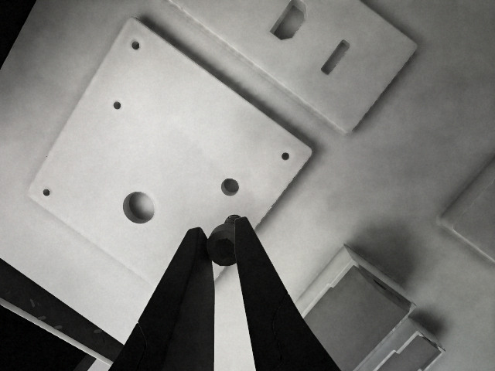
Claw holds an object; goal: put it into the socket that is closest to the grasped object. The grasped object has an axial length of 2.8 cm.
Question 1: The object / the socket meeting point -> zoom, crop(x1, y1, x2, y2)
crop(190, 150, 310, 270)
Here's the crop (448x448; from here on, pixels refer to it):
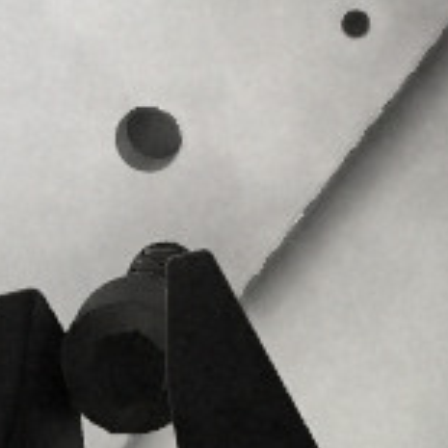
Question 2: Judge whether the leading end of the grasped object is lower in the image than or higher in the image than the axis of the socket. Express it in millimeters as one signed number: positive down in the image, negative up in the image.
9.9
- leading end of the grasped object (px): (166, 275)
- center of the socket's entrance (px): (148, 139)
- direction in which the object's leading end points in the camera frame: [0.08, -0.18, 0.98]
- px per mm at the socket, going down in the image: 7.3
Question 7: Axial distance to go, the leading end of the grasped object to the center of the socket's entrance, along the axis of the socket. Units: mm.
Unclear from nearly end-on: roughly 23 to 40 mm. A side view would help.
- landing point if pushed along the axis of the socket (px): (194, 211)
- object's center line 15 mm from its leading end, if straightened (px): (148, 318)
